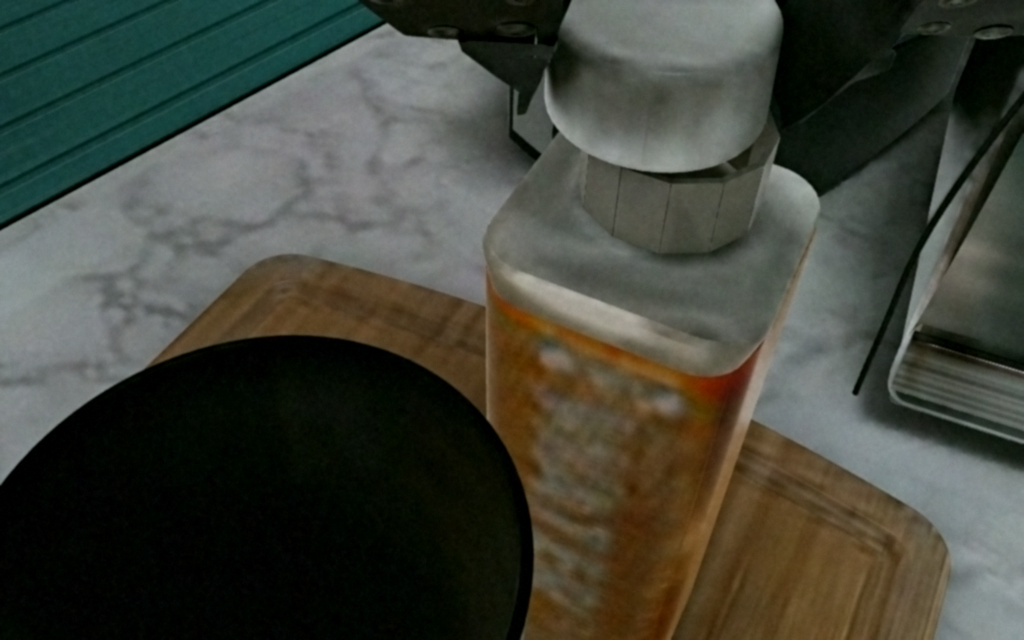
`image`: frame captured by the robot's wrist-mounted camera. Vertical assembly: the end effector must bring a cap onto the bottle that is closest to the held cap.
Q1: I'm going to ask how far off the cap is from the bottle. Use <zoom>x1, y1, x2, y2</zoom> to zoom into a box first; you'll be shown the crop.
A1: <zoom>370, 0, 870, 500</zoom>
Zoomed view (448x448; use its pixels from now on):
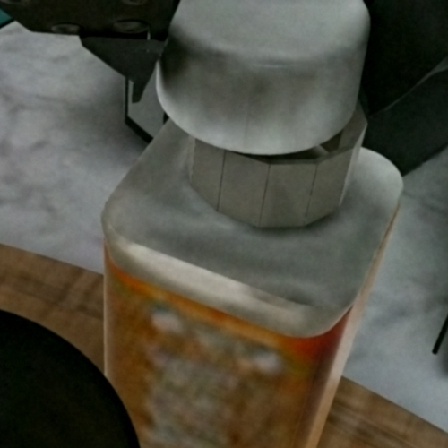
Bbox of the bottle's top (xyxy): [193, 61, 366, 165]
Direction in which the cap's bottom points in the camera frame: [-0.02, 0.67, 0.74]

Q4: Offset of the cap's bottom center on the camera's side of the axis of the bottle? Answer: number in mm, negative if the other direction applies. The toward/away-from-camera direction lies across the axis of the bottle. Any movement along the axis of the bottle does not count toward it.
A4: -1.8

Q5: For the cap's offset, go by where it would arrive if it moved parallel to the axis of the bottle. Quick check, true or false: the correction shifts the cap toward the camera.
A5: True
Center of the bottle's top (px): (278, 109)
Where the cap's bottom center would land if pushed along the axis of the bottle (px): (253, 101)
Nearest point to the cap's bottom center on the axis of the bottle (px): (280, 102)
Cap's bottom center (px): (254, 94)
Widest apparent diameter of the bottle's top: 174 px
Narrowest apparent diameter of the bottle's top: 103 px
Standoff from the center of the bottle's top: 1.9 mm

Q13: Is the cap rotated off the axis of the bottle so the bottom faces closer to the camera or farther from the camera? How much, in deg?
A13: 0°
